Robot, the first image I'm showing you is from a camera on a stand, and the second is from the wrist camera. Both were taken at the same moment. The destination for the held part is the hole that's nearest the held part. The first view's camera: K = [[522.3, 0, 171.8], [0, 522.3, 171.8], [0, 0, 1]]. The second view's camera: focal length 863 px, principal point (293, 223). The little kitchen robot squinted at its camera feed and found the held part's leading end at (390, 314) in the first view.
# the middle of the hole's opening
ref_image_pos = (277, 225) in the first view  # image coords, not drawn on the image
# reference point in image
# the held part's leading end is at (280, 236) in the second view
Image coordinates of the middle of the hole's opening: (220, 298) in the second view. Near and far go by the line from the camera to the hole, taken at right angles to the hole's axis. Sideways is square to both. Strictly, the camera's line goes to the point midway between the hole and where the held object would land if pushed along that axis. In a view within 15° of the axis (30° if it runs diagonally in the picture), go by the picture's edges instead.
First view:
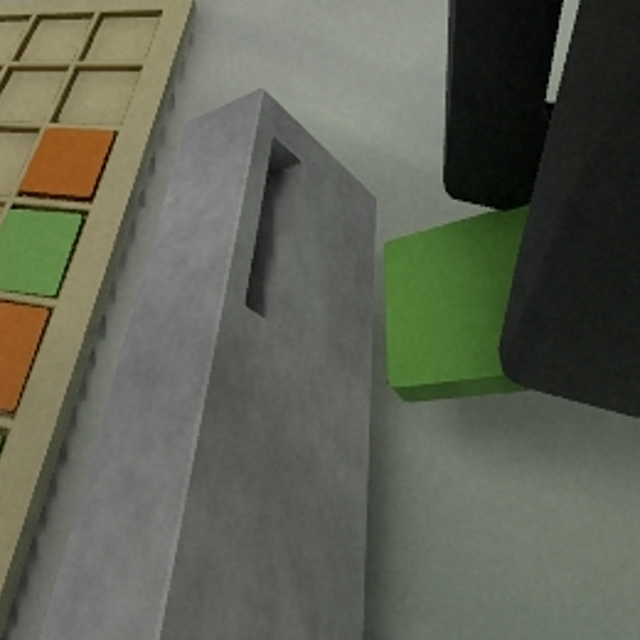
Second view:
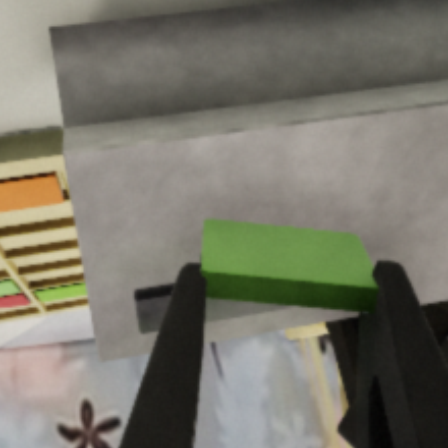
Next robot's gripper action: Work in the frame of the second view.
Swing the held part's rear end 7° to the right and 5° further from the camera, pivoting on its leading end. Turn it 12° anticlockwise, as seen from its rear end. Shift the held part 14 mm to the left and 10 mm further from the camera. Then slide it straight in.

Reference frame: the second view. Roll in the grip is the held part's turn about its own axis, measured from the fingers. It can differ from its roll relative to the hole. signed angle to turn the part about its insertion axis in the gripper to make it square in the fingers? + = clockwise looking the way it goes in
-2°

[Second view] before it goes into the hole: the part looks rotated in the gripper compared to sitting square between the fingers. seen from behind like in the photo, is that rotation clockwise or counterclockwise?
clockwise
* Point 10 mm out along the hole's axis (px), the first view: (334, 212)
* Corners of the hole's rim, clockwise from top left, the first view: (272, 135), (302, 162), (281, 328), (244, 305)
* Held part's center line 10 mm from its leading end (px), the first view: (464, 299)
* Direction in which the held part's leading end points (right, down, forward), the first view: [-0.73, 0.36, 0.59]
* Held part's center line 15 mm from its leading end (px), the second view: (286, 268)
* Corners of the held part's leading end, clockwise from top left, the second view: (203, 217), (357, 233), (354, 255), (201, 240)
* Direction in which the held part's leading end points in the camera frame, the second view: [-0.08, -0.29, 0.95]
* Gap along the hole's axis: 11 mm
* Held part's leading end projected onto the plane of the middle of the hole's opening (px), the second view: (266, 216)
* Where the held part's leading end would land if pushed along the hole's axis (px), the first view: (322, 318)

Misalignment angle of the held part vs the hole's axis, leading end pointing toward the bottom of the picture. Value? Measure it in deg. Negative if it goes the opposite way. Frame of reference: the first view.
7

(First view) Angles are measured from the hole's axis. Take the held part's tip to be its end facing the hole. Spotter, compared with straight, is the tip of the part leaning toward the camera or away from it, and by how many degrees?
Toward the camera, 6°
